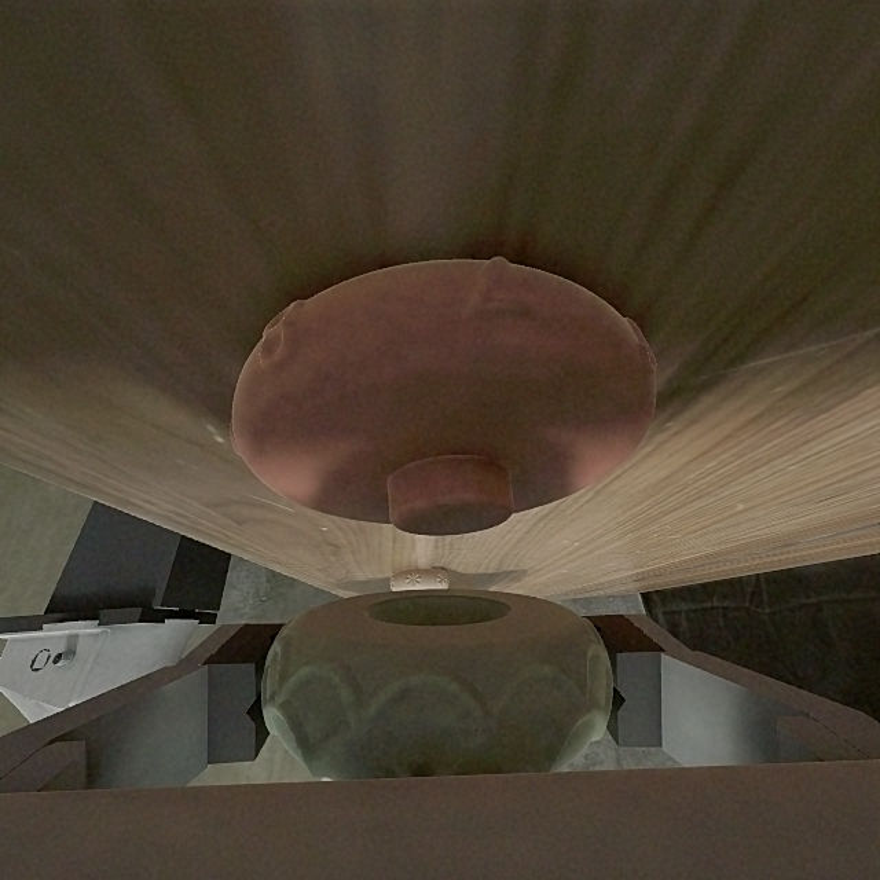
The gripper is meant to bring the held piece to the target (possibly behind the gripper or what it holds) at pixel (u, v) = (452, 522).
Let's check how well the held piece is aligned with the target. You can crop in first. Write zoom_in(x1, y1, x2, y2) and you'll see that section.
zoom_in(260, 390, 710, 840)
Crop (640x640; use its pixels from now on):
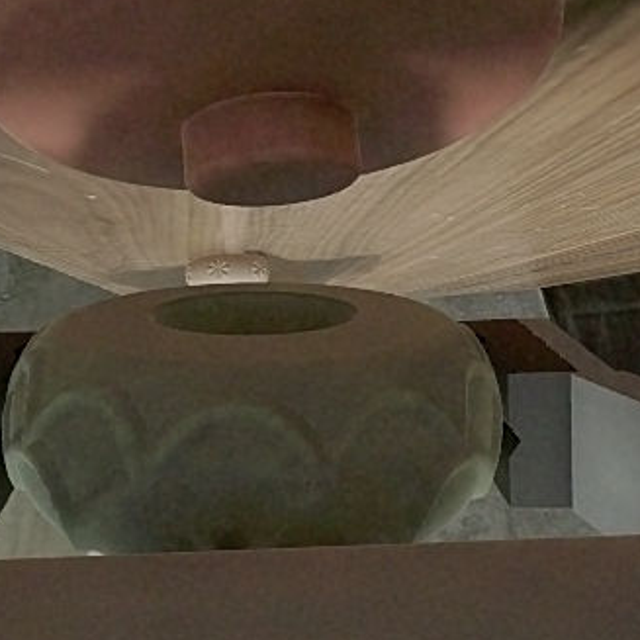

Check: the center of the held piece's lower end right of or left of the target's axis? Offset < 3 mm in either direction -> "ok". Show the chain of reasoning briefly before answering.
Leading end at (253, 308), target at (274, 187)
Gap along the axis ≈ 14.8 mm
Pushed straight on, it lands at (247, 211)
Its miss has a component of 28.9 px left
Scale that way ≈ 6.32 px/mm
Offset = 28.9 / 6.32 = 4.6 mm
Answer: Left

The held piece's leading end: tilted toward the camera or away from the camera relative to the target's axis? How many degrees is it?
13° toward

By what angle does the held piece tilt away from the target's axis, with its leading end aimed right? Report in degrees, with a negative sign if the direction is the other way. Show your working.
Leading end at (253, 308)
20 mm back along its center line: (254, 460)
If it were straight, that would be at (262, 472)
The difference has a component of 9.3 px left
At about 7.14 px/mm, that's 9.3 / 7.14 = 1.3 mm
Its rear end leans asin(1.3 / 20) = 4° that way, so its leading end points right
Answer: 4

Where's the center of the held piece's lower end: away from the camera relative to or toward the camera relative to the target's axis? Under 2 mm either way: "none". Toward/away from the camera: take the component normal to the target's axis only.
Away

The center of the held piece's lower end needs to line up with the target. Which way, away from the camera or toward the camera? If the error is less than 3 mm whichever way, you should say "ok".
Toward

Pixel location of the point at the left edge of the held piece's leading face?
(53, 310)

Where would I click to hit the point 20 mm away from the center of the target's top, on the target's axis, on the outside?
(288, 345)

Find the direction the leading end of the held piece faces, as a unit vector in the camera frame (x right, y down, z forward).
[-0.01, -0.96, 0.27]
